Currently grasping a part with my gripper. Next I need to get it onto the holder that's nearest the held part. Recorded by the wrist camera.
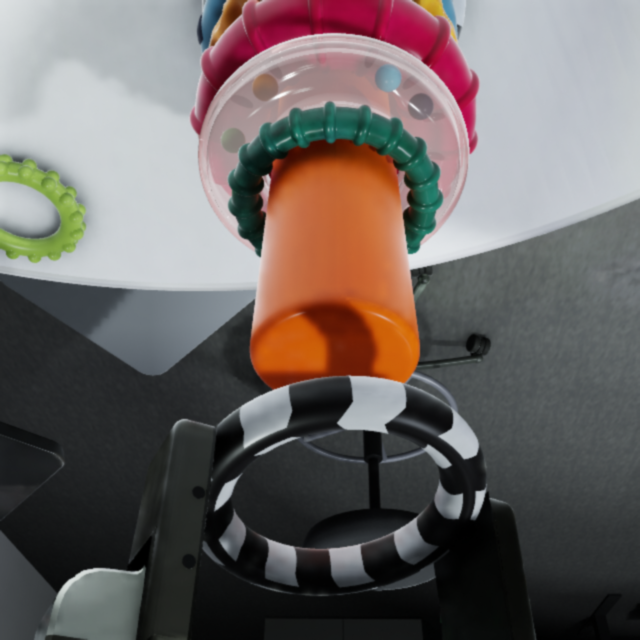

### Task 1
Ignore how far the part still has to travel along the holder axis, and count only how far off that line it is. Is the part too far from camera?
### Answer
No
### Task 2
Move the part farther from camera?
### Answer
Yes
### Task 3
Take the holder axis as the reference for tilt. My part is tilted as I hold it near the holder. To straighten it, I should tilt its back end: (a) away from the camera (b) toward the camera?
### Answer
a
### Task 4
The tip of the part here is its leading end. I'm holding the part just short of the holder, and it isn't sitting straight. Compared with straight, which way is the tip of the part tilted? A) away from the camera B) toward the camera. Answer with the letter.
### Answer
A
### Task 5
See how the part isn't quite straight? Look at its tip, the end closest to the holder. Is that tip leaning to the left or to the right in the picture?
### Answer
Left
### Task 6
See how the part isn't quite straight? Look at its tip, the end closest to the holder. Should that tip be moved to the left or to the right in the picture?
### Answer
Right
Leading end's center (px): [333, 475]
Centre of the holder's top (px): [334, 364]
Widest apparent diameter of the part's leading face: 278 px
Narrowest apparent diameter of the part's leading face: 184 px
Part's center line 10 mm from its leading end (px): [339, 515]
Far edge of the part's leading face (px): [336, 557]
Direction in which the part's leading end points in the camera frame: [-0.09, -0.60, 0.80]
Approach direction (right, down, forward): [0.01, -0.75, 0.66]
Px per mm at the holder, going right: 4.2
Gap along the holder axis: 29.4 mm
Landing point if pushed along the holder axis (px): [333, 362]
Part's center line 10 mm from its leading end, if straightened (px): [333, 520]
